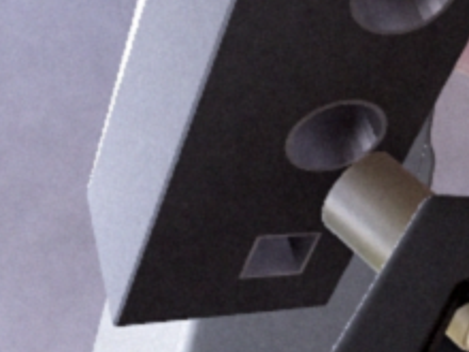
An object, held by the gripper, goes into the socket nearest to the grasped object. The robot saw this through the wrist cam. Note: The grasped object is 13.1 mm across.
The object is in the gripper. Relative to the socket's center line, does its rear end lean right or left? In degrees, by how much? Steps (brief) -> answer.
Leading end at [356, 188]
10 mm back along its center line: [406, 231]
If it were straight, that would be at [379, 245]
The difference has a component of 30.4 px right
At about 7.42 px/mm, that's 30.4 / 7.42 = 4.1 mm
Its rear end leans asin(4.1 / 10) = 24° that way, so its leading end points left
So: Right, 24 degrees
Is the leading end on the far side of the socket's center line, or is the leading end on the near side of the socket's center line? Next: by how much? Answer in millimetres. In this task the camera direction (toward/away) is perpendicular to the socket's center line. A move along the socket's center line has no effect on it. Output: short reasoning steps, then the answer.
Leading end at [356, 188], socket at [336, 136]
Gap along the axis ≈ 11.6 mm
Pushed straight in, it lands at [332, 128]
Its miss has a component of 8.7 px to the near side
Scale that way ≈ 4.12 px/mm
Offset = 8.7 / 4.12 = 2.1 mm
So: Near side, 2.1 mm
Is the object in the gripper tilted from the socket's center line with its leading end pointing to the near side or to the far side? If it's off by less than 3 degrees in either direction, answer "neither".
Near side
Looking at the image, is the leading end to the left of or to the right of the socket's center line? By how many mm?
Left, 0.1 mm
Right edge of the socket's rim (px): [380, 118]
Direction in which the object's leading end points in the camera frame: [-0.73, -0.53, 0.42]
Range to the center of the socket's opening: 16.6 cm
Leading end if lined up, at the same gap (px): [360, 196]
